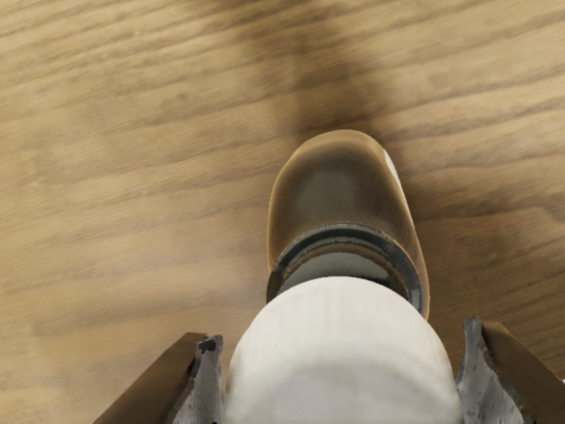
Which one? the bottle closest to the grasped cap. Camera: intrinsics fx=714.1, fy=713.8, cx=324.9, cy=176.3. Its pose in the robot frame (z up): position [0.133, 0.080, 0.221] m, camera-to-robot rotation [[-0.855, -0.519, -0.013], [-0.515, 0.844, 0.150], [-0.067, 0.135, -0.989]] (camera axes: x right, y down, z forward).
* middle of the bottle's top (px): (340, 329)
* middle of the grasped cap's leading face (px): (338, 369)
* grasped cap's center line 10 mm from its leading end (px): (341, 406)
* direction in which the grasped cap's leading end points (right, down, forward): [-0.01, -0.21, 0.98]
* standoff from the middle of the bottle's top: 15.6 mm
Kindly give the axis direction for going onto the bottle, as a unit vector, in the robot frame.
[0.00, 0.00, -1.00]
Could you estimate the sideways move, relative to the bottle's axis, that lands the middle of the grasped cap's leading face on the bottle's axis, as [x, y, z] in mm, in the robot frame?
[0.7, -0.2, 0.0]
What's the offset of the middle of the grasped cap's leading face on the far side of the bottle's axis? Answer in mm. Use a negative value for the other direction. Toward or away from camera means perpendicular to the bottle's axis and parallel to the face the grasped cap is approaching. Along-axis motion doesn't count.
0.4
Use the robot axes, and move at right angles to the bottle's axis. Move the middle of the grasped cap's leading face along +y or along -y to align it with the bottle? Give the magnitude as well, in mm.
0.2 mm -y
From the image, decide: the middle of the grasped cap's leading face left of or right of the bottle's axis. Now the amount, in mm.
0.6 mm right
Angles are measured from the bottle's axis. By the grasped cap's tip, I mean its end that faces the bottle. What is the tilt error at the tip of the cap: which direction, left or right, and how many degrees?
Left, 5°
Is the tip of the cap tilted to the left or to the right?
The tip is tilted to the left.
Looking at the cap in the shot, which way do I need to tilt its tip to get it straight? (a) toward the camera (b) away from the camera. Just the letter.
b
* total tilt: 6°
